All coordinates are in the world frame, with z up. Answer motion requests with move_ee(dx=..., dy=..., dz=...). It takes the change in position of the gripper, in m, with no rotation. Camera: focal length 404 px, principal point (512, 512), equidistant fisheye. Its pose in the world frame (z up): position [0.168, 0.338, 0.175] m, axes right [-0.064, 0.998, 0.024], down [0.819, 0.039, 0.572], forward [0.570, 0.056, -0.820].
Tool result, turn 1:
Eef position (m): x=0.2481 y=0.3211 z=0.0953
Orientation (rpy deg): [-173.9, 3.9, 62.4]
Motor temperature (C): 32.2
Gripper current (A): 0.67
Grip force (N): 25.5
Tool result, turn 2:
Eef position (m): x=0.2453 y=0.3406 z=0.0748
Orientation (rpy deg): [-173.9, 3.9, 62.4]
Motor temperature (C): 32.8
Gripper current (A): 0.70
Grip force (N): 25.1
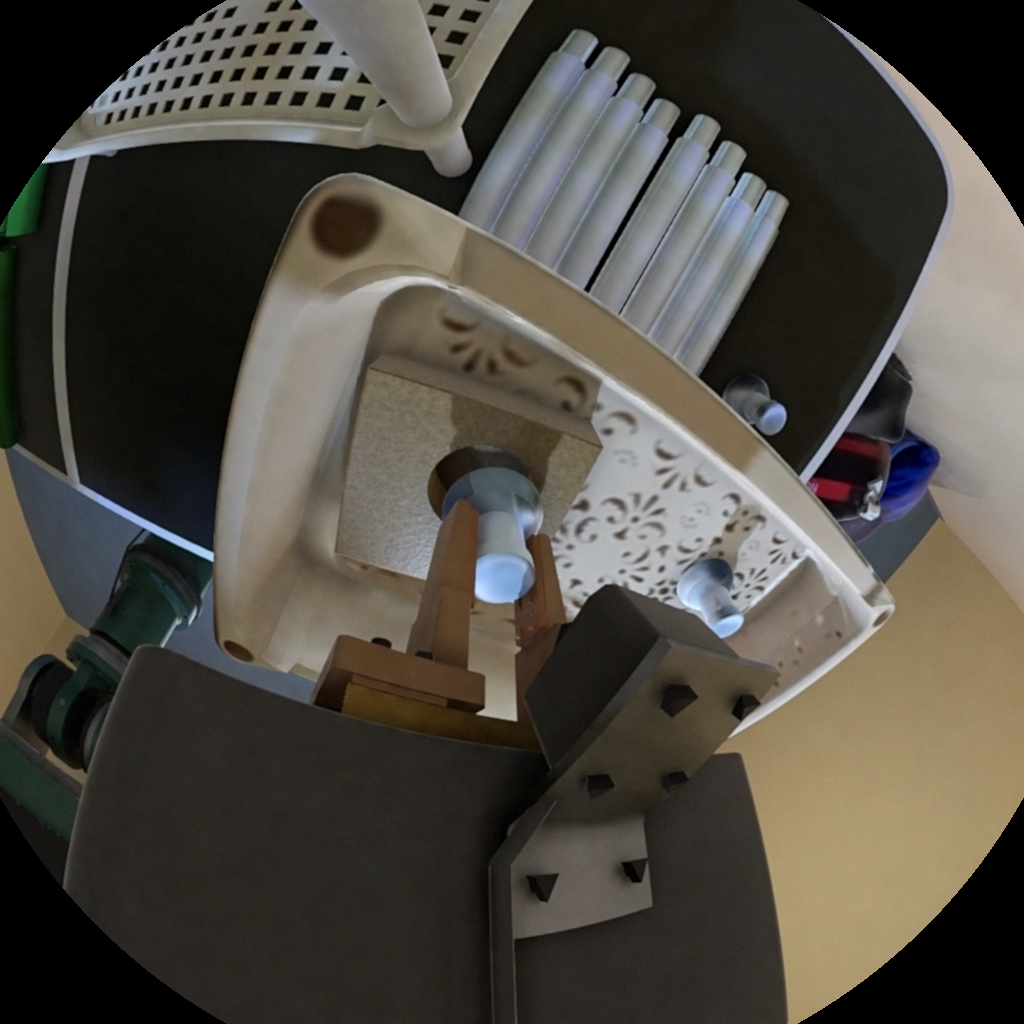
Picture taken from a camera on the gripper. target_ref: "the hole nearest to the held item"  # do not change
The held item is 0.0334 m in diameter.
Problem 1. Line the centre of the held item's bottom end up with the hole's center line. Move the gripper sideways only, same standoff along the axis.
move_ee(dx=-0.0021, dy=-0.0043, dz=0.0000)
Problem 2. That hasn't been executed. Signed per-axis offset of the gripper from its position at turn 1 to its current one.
x=-0.0028 y=0.0195 z=-0.0205
